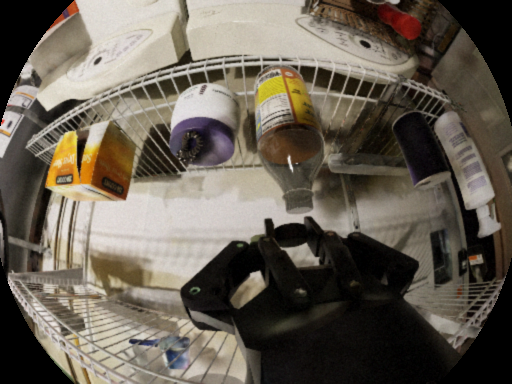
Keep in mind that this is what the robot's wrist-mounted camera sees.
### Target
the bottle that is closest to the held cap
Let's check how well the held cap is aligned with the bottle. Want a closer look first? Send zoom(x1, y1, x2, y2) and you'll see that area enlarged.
zoom(240, 170, 340, 270)
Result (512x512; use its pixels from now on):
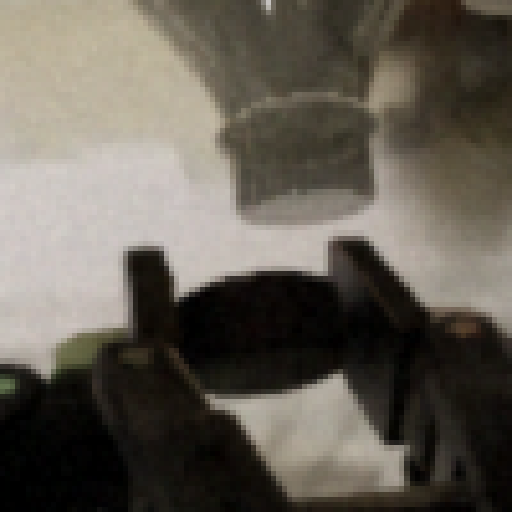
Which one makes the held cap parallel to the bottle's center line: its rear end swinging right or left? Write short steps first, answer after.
Leading end at (255, 305)
10 mm back along its center line: (261, 359)
If it were straight, that would be at (258, 362)
The difference has a component of 3.7 px right
At about 5.83 px/mm, that's 3.7 / 5.83 = 0.6 mm
Its rear end leans asin(0.6 / 10) = 3° that way, so its leading end points left
Answer: Left
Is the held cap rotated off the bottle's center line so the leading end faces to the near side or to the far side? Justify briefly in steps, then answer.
If it were straight, the held cap would be seen about 81° from end-on
It's seen about 69° from end-on
Its rear end leans 81 - 69 = 12° to the near side, so its leading end points to the far side
Answer: Far side
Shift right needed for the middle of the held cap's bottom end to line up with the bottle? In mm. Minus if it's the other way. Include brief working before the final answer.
Leading end at (255, 305), bottle at (305, 210)
Gap along the axis ≈ 14.5 mm
Pushed straight on, it lands at (249, 225)
Its miss has a component of 57.3 px left
Scale that way ≈ 5.7 px/mm
Offset = 57.3 / 5.7 = 10.1 mm
Answer: 10.1
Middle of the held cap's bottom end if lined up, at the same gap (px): (313, 294)
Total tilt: 12°
